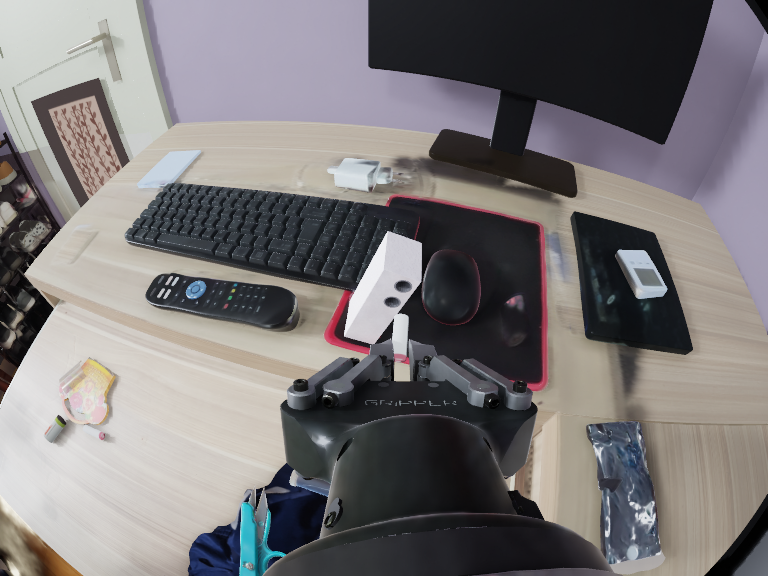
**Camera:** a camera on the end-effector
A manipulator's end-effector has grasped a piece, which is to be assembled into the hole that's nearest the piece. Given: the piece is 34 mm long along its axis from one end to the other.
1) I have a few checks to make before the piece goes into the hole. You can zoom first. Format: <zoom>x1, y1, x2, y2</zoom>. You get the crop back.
<zoom>320, 220, 460, 360</zoom>
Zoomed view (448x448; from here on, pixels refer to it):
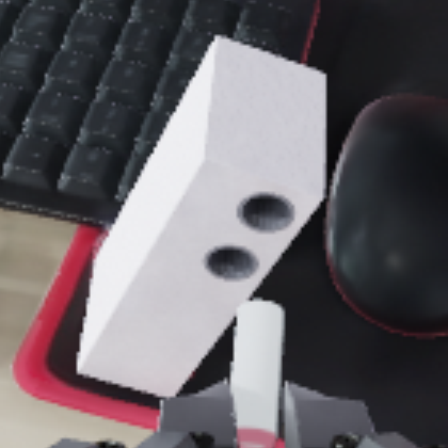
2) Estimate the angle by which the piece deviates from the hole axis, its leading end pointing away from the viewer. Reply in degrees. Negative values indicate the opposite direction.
-6.3
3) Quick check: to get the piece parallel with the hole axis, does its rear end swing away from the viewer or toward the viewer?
toward
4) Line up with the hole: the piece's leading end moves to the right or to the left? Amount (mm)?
0.1 mm left
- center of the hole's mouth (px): [266, 213]
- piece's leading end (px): [261, 306]
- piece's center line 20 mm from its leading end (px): [254, 392]
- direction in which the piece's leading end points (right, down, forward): [0.09, -0.83, 0.55]
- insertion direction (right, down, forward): [0.08, -0.76, 0.64]
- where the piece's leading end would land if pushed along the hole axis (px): [266, 213]
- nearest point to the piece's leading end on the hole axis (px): [260, 306]
